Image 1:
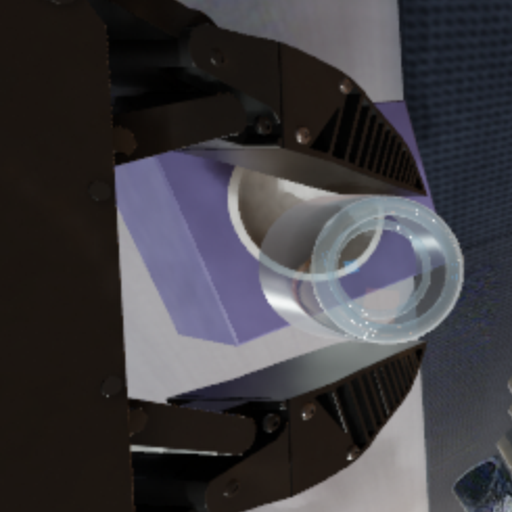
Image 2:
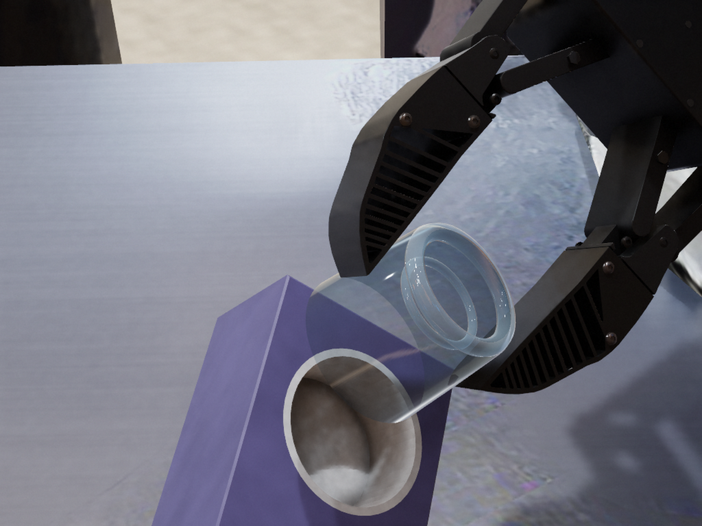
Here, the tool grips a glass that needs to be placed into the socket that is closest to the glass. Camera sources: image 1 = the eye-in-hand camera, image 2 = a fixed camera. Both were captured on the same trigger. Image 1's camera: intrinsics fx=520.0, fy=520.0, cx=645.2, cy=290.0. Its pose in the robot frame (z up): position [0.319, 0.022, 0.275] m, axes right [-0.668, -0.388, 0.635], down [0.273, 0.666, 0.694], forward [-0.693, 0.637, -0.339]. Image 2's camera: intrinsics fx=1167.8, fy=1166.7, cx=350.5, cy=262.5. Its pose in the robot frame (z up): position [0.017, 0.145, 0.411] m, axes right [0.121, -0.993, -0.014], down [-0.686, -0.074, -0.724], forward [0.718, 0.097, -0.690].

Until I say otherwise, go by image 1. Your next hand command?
Swing the glass's tail end 12 degrees away from the camera, pivoting on its leading end. Shift the glass 21.9 mm up in the image and 6.8 mm away from the camera. Then guide it straight in.
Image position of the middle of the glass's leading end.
[345, 267]
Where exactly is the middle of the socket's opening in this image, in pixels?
[315, 207]
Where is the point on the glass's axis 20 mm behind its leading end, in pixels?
[367, 268]
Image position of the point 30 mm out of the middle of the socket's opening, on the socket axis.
[362, 204]
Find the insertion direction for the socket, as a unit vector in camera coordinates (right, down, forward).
[-0.87, -0.04, 0.49]
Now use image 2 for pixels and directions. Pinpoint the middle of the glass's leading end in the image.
[367, 348]
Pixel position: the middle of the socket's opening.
[355, 430]
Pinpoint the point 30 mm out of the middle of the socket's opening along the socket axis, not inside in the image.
[411, 407]
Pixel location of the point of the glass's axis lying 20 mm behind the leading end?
[411, 320]
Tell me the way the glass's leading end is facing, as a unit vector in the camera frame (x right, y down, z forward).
[-0.66, 0.47, 0.59]
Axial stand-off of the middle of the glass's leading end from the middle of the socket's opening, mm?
28.3 mm
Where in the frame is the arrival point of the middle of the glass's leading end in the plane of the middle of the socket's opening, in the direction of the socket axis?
[316, 373]
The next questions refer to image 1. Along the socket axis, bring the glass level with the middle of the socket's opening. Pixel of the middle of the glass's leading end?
[301, 265]
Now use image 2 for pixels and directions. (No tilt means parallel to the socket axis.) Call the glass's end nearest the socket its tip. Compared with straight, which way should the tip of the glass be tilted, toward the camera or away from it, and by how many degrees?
Away from the camera, 11°
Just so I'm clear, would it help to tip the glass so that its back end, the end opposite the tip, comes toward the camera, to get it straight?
Yes
